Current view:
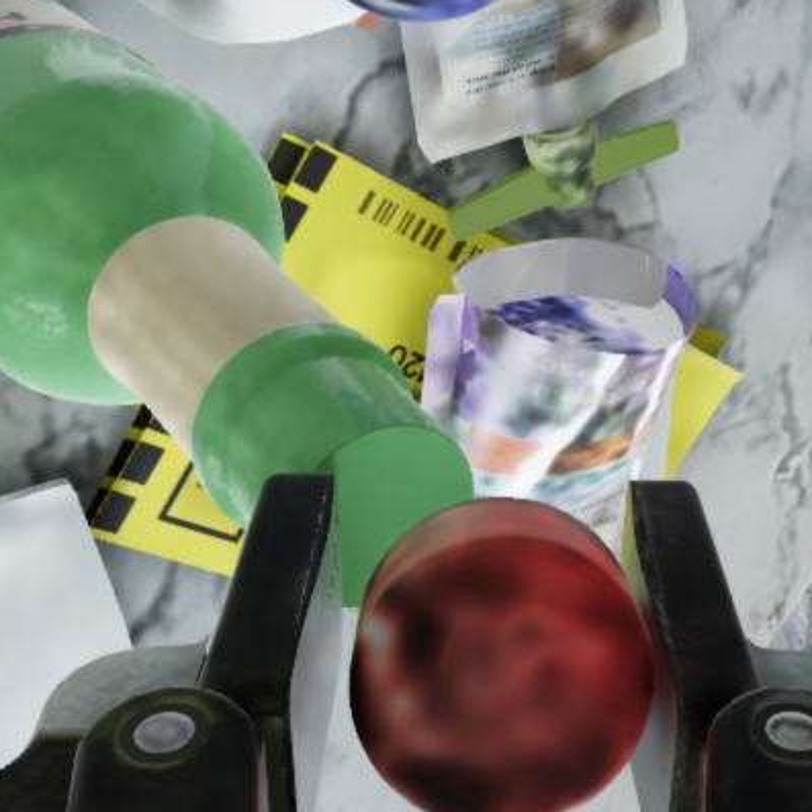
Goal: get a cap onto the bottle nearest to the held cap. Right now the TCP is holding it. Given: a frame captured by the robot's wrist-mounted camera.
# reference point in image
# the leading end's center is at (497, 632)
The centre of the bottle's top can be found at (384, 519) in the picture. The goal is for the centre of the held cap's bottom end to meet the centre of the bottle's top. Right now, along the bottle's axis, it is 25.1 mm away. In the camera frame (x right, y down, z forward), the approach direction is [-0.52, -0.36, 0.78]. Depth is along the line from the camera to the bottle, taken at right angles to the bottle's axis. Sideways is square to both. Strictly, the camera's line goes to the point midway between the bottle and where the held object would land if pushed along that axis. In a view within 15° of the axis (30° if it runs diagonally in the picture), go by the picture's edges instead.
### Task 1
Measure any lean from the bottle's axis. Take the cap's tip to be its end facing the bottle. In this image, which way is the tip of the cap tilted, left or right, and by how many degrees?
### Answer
Right, 11 degrees

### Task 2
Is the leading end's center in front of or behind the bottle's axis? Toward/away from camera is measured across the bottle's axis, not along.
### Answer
In front

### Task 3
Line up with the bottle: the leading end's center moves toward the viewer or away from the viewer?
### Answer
Away

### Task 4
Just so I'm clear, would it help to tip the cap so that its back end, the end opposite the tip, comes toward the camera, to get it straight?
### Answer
No

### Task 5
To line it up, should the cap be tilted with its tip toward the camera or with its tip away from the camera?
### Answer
Tilt it 28° with its tip toward the camera.

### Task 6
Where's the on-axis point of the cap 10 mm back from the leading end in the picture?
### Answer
(505, 677)

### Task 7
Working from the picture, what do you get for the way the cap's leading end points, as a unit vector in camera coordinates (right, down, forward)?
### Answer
[-0.11, -0.12, 0.99]

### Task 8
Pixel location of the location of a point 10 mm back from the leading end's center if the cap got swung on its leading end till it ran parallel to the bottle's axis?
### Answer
(556, 699)

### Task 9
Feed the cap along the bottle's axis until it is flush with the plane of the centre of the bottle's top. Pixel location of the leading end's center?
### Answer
(378, 495)
